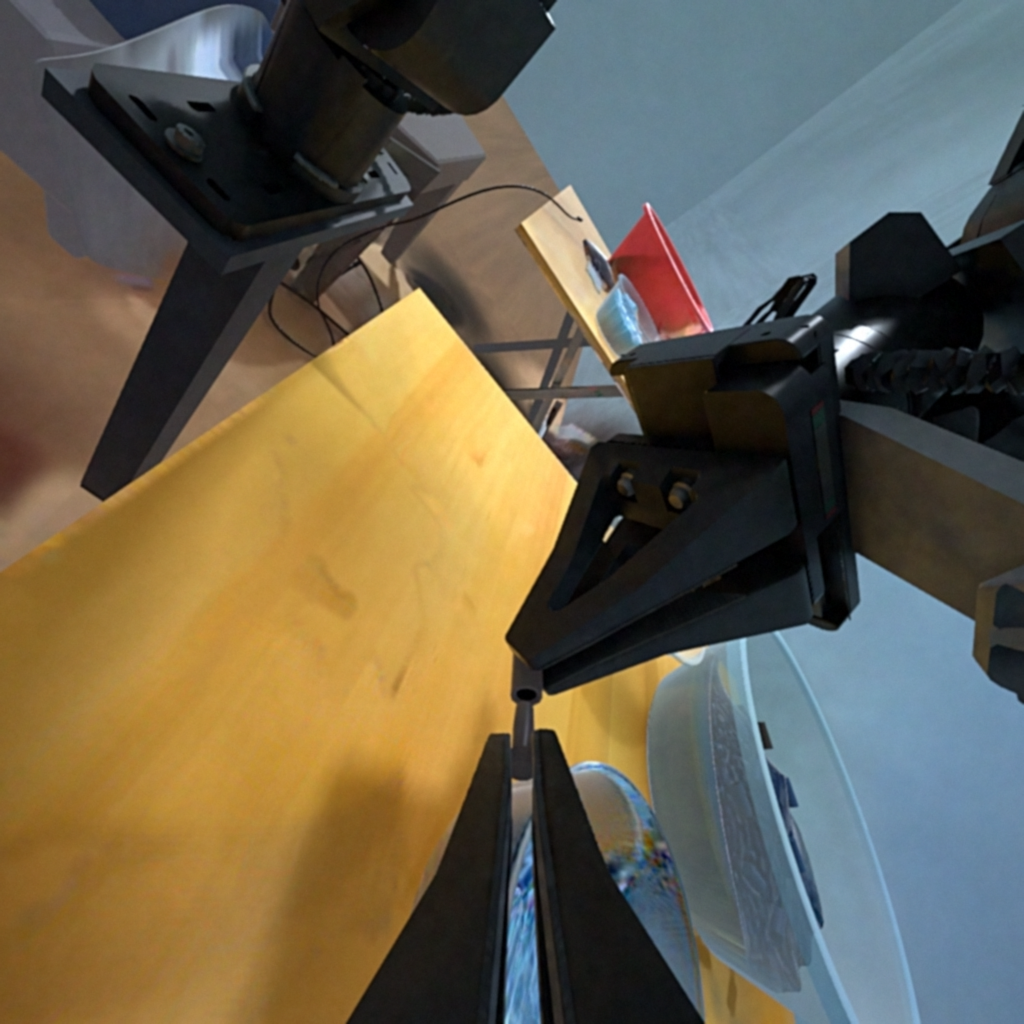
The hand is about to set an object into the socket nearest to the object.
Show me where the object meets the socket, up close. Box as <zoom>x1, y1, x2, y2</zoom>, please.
<zoom>440, 680, 590, 830</zoom>
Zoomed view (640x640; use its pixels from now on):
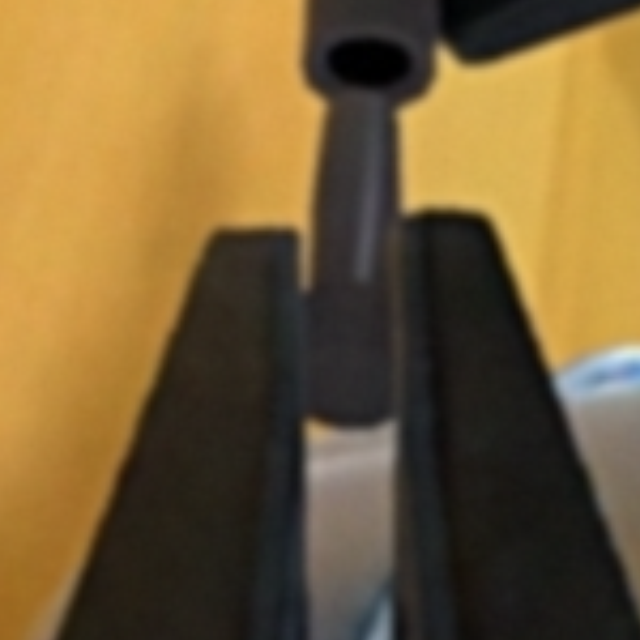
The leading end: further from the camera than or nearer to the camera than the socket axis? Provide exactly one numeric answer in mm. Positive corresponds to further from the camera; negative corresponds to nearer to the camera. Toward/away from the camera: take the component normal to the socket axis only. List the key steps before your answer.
Leading end at (360, 119), socket at (369, 69)
Gap along the axis ≈ 6.5 mm
Pushed straight in, it lands at (365, 24)
Its miss has a component of 45.3 px nearer to the camera
Scale that way ≈ 10.93 px/mm
Offset = 45.3 / 10.93 = 4.1 mm
So: -4.1
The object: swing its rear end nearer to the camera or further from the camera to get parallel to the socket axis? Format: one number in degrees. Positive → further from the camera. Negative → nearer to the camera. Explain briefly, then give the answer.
Leading end at (360, 119)
10 mm back along its center line: (352, 278)
If it were straight, that would be at (352, 289)
The difference has a component of 10.0 px nearer to the camera
At about 11.49 px/mm, that's 10.0 / 11.49 = 0.9 mm
Its rear end leans asin(0.9 / 10) = 5° that way, so its leading end points further from the camera
So: 5
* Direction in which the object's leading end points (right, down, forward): [0.07, -0.41, 0.91]
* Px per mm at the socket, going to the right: 16.3
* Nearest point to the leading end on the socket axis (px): (365, 165)
